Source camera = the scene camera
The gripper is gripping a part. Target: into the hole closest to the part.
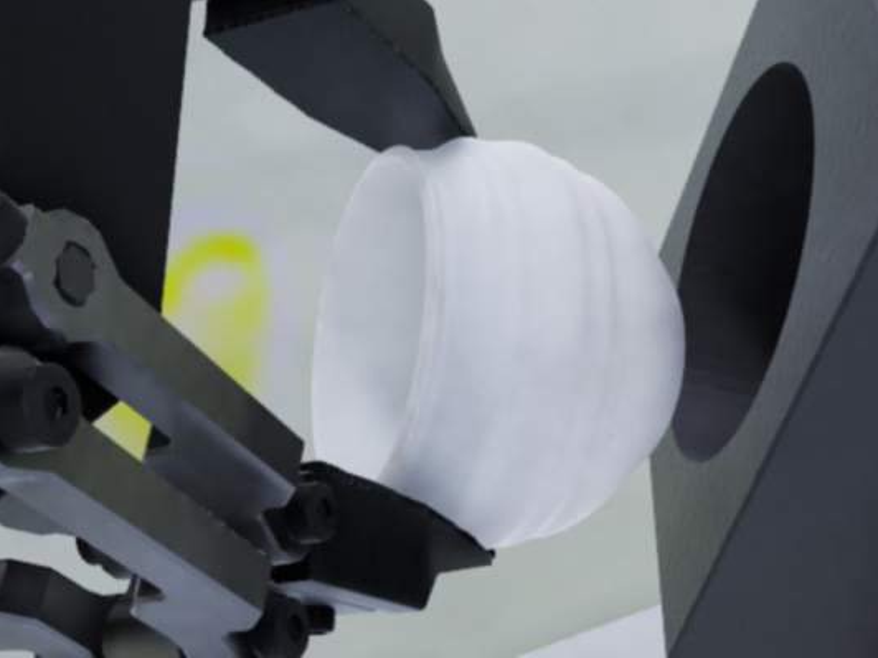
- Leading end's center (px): (637, 365)
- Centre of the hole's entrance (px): (733, 261)
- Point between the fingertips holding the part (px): (479, 365)
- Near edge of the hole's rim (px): (799, 267)
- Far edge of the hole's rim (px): (683, 258)
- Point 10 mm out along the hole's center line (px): (675, 248)
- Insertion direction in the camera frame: [0.97, 0.22, 0.14]
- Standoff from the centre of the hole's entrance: 14 mm
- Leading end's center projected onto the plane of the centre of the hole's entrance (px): (724, 384)
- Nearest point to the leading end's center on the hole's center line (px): (650, 242)
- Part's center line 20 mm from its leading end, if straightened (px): (513, 338)

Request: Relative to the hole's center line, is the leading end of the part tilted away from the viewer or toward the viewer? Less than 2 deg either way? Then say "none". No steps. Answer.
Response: Away

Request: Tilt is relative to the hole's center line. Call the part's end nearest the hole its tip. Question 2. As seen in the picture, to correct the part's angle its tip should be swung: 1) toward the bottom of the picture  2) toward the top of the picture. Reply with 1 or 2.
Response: 1

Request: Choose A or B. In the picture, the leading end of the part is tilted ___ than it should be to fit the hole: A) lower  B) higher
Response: B

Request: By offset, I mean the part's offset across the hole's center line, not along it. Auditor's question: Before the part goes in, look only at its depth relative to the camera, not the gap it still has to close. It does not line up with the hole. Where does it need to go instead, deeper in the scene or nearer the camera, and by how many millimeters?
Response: Deeper in the scene, 10 mm

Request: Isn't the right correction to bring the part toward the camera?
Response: No
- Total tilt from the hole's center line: 15 deg
